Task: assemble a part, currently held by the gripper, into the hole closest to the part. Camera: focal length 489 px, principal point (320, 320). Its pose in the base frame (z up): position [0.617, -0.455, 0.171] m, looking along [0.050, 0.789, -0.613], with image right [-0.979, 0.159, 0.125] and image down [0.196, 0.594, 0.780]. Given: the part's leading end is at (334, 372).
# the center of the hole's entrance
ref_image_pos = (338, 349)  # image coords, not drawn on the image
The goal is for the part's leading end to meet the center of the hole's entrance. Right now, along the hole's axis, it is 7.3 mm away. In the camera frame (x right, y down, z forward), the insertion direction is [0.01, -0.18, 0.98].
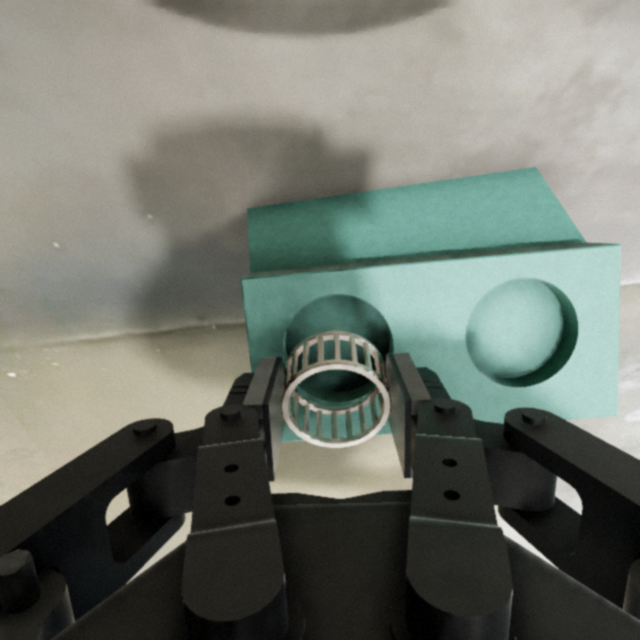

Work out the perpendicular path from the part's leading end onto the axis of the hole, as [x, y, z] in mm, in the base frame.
[-2.5, -4.3, -3.9]
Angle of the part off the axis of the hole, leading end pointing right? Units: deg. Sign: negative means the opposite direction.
-1
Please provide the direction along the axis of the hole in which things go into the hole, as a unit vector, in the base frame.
[0.00, 0.67, -0.74]
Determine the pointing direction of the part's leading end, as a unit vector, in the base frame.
[-0.06, 0.38, -0.92]
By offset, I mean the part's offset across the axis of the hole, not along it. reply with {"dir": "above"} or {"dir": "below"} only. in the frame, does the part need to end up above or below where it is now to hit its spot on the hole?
{"dir": "above"}
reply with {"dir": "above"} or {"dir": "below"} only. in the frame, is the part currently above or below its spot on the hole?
{"dir": "below"}
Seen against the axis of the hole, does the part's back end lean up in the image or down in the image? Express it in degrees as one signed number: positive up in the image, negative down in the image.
-20
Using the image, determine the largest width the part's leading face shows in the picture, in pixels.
100 px
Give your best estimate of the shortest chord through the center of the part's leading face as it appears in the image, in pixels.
80 px
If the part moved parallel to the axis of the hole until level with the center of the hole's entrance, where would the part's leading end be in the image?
(334, 366)
